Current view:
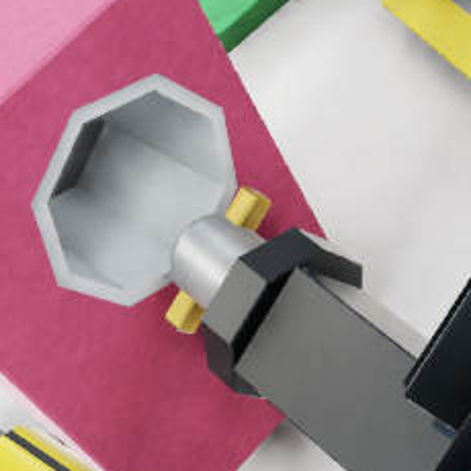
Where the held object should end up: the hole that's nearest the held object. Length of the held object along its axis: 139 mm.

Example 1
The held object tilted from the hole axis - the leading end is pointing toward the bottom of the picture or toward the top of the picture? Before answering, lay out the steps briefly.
Leading end at (202, 248)
50 mm back along its center line: (393, 405)
If it were straight, that would be at (402, 367)
The difference has a component of 37.9 px toward the bottom of the picture
At about 6.46 px/mm, that's 37.9 / 6.46 = 5.9 mm
Its tail end leans asin(5.9 / 50) = 7° that way, so its leading end points toward the top of the picture
So: Up
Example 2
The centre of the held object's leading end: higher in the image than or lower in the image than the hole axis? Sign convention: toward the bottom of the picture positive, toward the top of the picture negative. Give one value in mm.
2.7
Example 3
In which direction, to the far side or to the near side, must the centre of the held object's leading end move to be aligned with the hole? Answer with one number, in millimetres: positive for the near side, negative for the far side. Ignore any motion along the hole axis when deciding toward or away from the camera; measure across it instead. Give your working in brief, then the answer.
Leading end at (202, 248), hole at (142, 195)
Gap along the axis ≈ 1.8 mm
Pushed straight in, it lands at (196, 244)
Its miss has a component of 71.6 px to the far side
Scale that way ≈ 4.39 px/mm
Offset = 71.6 / 4.39 = 16.3 mm
So: 16.3
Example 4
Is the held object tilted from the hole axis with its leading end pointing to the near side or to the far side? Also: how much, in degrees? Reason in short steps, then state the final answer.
Leading end at (202, 248)
50 mm back along its center line: (393, 405)
If it were straight, that would be at (402, 367)
The difference has a component of 14.4 px to the far side
At about 3.59 px/mm, that's 14.4 / 3.59 = 4.0 mm
Its tail end leans asin(4.0 / 50) = 5° that way, so its leading end points to the near side
So: 5 degrees to the near side
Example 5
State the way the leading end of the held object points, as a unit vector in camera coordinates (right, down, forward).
[-0.68, -0.54, 0.49]
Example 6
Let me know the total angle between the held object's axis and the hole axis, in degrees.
8
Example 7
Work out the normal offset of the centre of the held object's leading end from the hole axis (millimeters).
16.5
